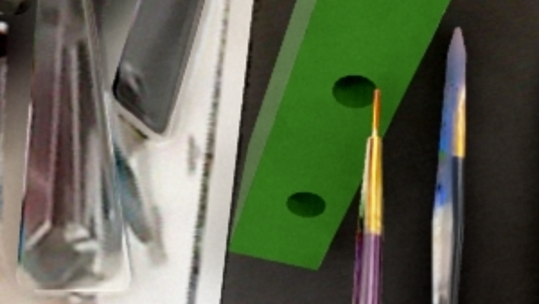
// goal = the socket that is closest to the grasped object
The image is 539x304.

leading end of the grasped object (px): (377, 90)
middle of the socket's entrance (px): (355, 91)
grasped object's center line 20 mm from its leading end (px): (373, 166)
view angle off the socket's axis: 42.7°
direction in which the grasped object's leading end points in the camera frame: [0.01, -0.87, 0.49]
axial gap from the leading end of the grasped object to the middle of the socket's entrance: 2.3 mm
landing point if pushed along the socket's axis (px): (377, 83)
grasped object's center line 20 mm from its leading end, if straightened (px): (373, 153)
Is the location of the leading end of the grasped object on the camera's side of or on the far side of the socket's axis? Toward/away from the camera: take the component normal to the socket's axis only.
camera's side
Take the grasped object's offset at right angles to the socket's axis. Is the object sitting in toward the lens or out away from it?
in
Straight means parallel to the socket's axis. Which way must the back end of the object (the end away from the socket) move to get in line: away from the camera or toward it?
Toward it
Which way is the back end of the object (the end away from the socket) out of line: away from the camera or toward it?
Away from the camera
